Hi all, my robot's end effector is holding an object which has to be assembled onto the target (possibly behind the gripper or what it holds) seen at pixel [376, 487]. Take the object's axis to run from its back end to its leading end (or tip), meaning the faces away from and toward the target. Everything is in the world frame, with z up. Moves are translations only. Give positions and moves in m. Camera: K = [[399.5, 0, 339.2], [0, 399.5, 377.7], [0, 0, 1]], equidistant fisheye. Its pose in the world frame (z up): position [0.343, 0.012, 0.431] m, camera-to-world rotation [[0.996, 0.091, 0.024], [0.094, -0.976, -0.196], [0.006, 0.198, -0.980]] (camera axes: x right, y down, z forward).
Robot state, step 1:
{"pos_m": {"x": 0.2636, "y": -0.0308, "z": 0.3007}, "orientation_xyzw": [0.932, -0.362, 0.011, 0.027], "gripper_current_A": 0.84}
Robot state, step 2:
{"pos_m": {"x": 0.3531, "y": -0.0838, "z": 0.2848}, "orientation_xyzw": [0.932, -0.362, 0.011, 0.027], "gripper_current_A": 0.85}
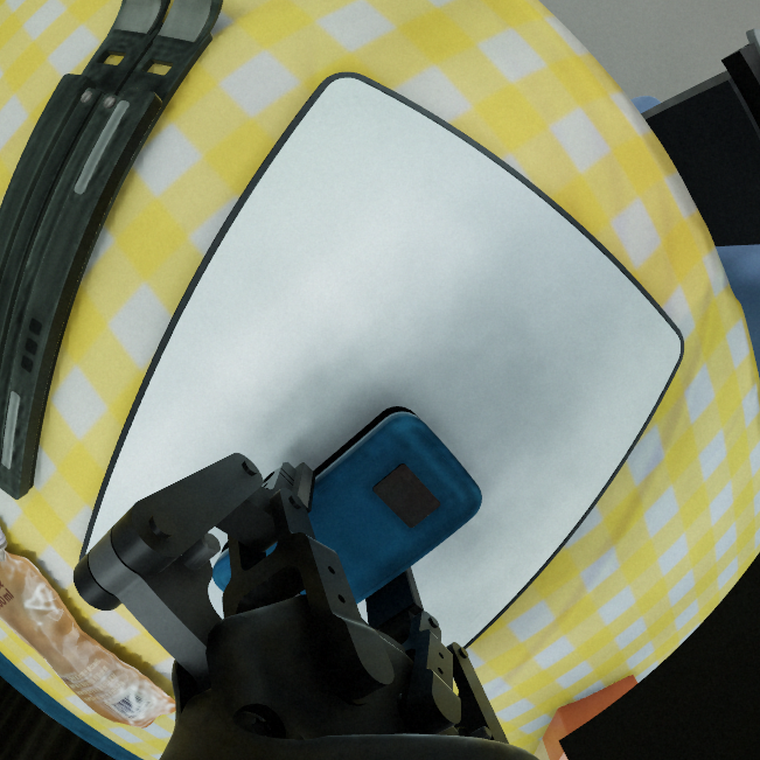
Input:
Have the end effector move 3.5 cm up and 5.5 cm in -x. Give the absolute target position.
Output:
{"x": 0.2981, "y": -0.0838, "z": 0.3198}
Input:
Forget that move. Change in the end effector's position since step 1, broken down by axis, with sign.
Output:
{"x": 0.0895, "y": -0.0530, "z": -0.0159}
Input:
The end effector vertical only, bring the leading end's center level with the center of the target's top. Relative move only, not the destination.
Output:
{"x": 0.0000, "y": 0.0000, "z": -0.0049}
